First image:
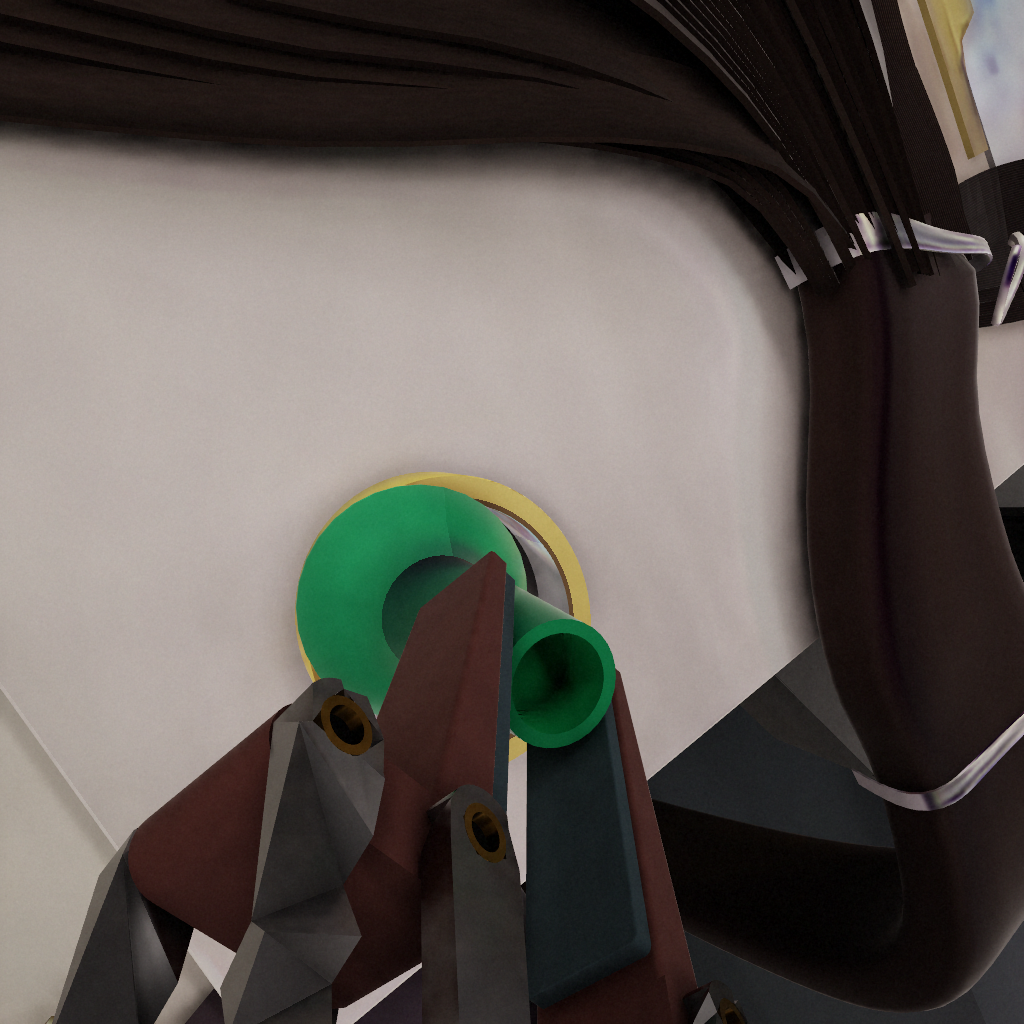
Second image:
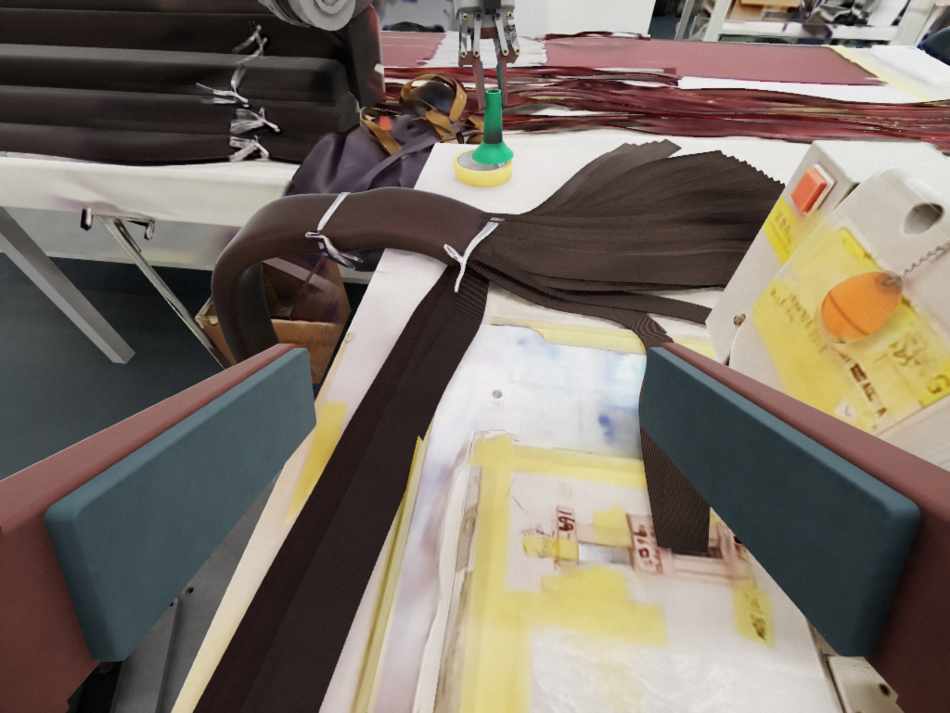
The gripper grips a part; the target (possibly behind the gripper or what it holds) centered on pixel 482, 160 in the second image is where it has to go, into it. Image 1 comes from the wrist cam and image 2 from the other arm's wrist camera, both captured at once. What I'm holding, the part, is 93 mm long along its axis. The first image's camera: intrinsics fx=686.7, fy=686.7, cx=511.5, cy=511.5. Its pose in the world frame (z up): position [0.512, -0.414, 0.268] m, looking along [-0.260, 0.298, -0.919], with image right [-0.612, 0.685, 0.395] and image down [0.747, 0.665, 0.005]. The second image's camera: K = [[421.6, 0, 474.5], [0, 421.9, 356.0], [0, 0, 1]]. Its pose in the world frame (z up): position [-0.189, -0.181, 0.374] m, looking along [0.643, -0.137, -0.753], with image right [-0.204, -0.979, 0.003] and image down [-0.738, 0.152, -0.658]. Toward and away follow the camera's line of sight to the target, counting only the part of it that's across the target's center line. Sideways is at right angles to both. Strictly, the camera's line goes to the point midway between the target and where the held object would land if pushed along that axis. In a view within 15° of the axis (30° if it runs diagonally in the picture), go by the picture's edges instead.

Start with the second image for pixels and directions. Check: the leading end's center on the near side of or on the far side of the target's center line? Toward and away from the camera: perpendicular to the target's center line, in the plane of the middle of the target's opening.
far side
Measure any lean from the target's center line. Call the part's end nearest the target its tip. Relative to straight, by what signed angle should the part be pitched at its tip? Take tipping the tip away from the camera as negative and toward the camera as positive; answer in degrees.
-2°
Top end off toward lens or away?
away
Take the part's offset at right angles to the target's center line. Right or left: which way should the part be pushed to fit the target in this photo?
It should be pushed to the left.
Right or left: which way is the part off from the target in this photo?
It's off to the right.
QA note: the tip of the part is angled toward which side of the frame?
Right
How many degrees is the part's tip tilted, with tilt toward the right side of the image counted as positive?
2°
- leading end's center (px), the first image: [417, 600]
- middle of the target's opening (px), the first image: [462, 625]
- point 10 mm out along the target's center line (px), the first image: [473, 630]
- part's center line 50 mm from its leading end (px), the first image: [472, 637]
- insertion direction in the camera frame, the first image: [-0.40, 0.00, 0.92]
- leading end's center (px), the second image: [492, 155]
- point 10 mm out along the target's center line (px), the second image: [482, 153]
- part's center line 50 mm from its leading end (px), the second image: [492, 122]
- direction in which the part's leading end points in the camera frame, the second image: [0.03, 0.69, 0.73]
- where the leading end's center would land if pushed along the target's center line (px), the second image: [492, 158]
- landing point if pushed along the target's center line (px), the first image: [413, 598]
